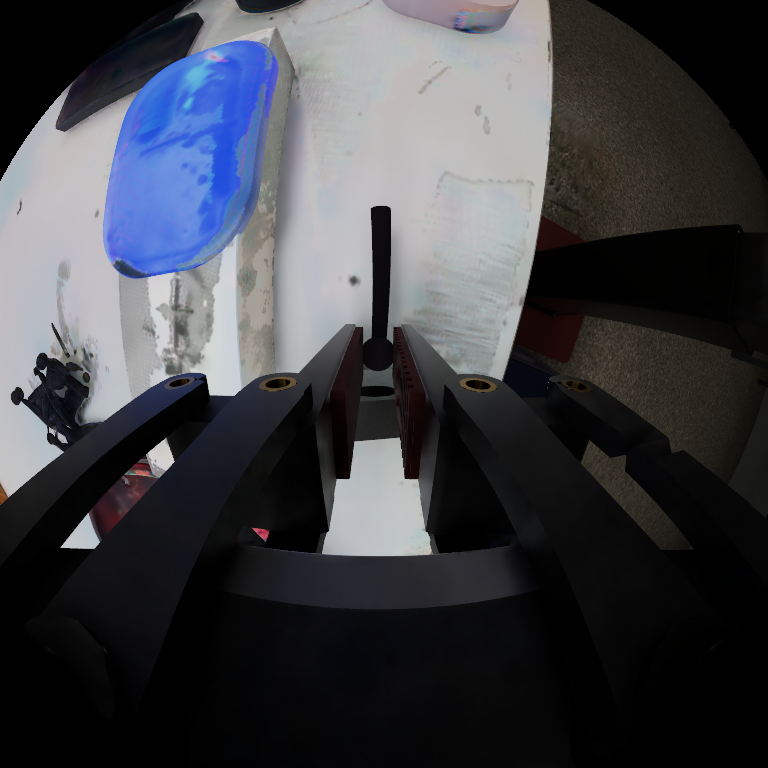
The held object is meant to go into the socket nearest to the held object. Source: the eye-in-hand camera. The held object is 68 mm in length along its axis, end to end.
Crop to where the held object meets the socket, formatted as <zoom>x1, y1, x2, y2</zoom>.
<zoom>290, 260, 480, 450</zoom>
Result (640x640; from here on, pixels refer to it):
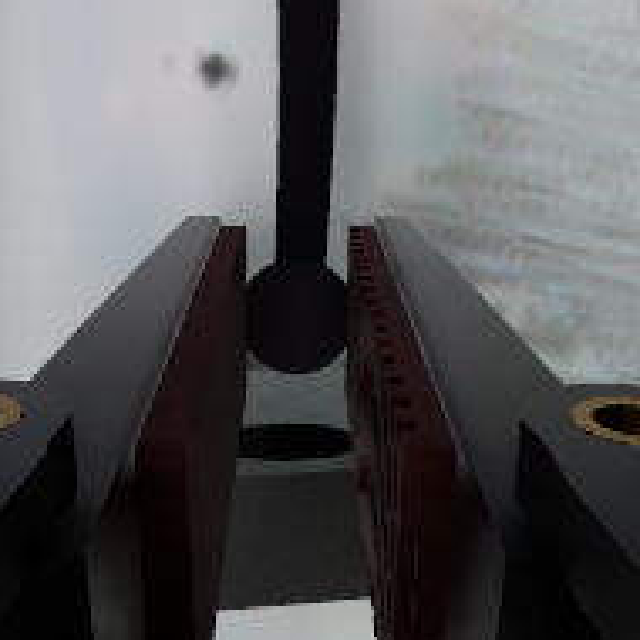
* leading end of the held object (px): [296, 374]
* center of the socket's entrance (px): [286, 441]
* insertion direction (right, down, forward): [0.01, 0.96, 0.29]
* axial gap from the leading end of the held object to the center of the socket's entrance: 9.5 mm

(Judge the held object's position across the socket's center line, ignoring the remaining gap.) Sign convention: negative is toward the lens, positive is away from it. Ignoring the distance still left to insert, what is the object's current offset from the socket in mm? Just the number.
-2.1

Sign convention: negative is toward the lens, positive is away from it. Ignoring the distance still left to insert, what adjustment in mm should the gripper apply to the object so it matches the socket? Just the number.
2.1

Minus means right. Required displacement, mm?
1.5 mm

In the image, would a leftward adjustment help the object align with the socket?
Yes
